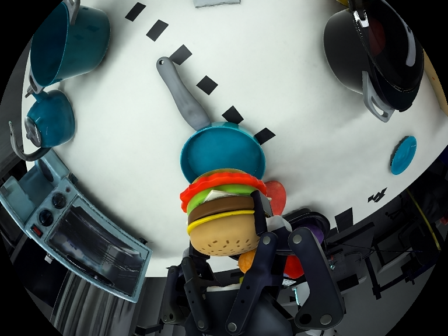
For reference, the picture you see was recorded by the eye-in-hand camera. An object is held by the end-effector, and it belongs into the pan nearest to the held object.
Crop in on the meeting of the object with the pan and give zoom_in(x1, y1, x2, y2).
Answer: zoom_in(120, 80, 340, 300)
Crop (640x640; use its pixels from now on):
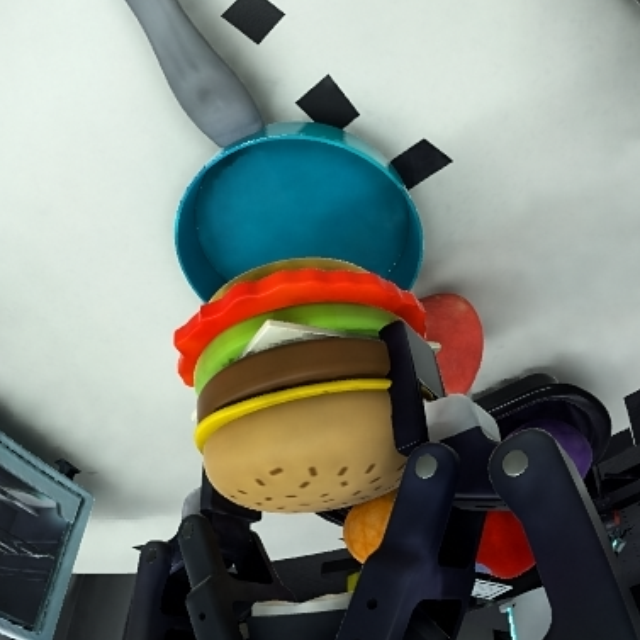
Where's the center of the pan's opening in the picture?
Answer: (296, 254)
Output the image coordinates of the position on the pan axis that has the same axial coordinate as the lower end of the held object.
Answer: (284, 344)
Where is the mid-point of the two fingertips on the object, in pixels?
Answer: (311, 368)
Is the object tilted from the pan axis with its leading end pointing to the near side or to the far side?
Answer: near side
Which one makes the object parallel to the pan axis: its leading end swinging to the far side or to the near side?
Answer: far side
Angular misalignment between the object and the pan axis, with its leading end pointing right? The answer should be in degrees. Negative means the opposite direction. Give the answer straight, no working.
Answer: -14
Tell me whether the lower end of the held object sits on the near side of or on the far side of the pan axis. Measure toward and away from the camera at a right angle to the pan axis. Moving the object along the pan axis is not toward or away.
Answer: near side
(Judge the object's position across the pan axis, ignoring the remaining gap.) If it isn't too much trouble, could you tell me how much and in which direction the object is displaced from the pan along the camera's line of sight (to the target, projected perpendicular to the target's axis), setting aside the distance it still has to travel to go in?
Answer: 16.4 mm toward the camera
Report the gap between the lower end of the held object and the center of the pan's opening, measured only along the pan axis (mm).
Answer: 55.8
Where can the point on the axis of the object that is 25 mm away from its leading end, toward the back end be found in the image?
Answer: (307, 378)
